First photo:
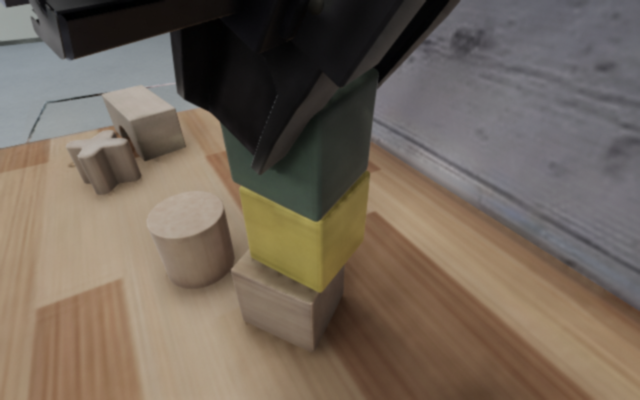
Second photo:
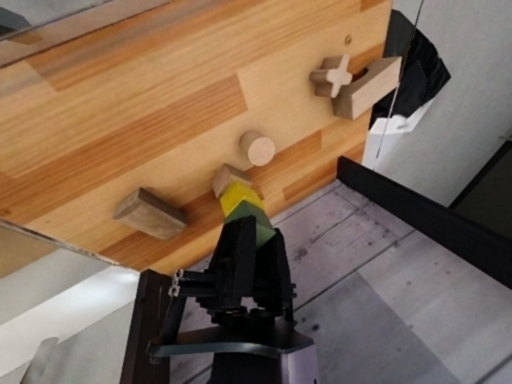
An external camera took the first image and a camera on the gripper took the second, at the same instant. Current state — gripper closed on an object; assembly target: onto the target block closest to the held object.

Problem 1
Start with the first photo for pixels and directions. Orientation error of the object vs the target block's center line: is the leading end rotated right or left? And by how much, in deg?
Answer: Left, 1°
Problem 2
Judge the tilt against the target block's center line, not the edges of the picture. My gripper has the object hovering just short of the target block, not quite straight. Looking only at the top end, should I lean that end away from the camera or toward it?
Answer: Away from the camera.
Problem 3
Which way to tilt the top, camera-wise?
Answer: Away from the camera.
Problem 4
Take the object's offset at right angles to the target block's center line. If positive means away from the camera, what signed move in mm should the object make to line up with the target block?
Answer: +3.6 mm
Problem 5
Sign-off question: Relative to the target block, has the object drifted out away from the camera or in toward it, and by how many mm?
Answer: In toward the camera, 3.6 mm
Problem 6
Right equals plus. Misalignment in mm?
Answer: -1.2 mm
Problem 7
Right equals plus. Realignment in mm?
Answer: 1.2 mm
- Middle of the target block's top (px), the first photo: (306, 178)
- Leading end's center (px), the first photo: (301, 174)
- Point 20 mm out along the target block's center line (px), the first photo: (303, 112)
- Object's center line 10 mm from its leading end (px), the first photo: (301, 143)
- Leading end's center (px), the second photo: (243, 215)
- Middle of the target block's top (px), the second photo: (246, 212)
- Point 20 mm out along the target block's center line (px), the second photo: (254, 228)
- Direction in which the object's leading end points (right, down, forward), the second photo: [-0.31, -0.58, 0.76]
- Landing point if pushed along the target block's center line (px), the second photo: (242, 212)
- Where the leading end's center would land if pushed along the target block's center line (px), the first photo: (302, 185)
